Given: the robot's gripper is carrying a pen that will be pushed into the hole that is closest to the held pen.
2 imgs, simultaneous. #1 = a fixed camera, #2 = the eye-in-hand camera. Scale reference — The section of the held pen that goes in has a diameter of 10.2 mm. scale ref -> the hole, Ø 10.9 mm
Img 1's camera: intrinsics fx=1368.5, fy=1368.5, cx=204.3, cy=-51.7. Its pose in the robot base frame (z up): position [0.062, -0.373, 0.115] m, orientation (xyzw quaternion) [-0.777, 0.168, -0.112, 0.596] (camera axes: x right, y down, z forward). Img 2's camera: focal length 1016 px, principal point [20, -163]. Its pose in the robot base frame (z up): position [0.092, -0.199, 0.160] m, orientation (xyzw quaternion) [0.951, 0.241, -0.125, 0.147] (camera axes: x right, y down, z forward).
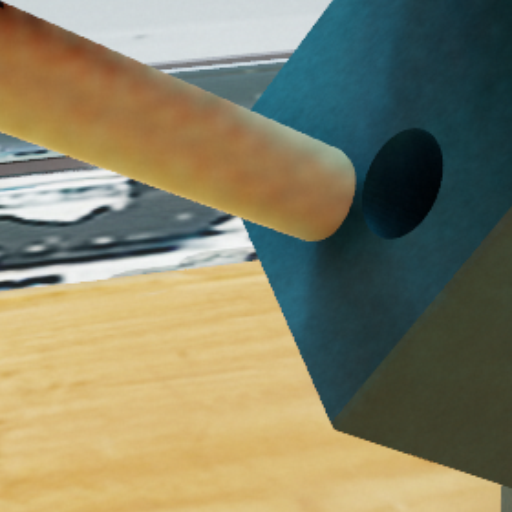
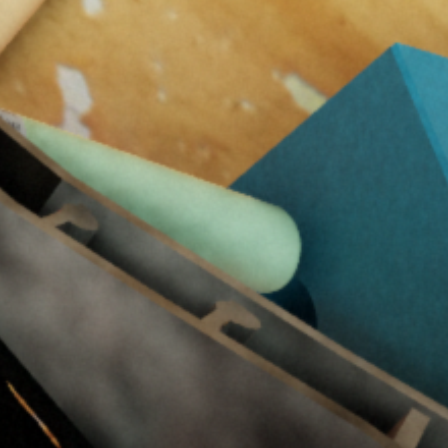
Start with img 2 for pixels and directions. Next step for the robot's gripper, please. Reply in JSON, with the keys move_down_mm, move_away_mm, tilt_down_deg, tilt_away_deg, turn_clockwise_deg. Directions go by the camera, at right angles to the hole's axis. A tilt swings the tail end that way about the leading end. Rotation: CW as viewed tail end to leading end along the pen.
{"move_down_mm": 7.6, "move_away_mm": 0.4, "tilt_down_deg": 5, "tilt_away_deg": 2, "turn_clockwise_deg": 0}
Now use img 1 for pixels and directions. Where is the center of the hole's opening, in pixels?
[401, 182]
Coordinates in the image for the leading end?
[330, 198]
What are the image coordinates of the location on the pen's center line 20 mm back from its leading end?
[156, 129]
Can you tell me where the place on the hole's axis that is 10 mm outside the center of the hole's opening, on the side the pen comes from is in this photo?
[321, 146]
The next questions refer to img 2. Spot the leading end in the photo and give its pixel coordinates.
[275, 251]
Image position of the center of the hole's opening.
[283, 326]
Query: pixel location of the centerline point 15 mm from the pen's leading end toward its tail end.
[168, 217]
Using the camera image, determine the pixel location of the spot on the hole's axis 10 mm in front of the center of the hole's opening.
[209, 314]
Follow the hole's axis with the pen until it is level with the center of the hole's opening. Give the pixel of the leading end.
[290, 254]
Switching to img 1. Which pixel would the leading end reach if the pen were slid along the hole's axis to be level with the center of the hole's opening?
[347, 205]
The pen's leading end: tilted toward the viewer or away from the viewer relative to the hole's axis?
toward
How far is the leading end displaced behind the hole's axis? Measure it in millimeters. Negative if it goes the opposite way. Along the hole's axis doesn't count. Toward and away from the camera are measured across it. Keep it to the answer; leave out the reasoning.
6.4
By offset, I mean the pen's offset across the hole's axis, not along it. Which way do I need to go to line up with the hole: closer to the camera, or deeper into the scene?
Closer to the camera.
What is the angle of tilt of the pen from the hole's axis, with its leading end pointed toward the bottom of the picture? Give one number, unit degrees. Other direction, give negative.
-1
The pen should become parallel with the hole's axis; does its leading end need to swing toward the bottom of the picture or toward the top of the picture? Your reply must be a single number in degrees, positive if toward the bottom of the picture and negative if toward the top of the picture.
1
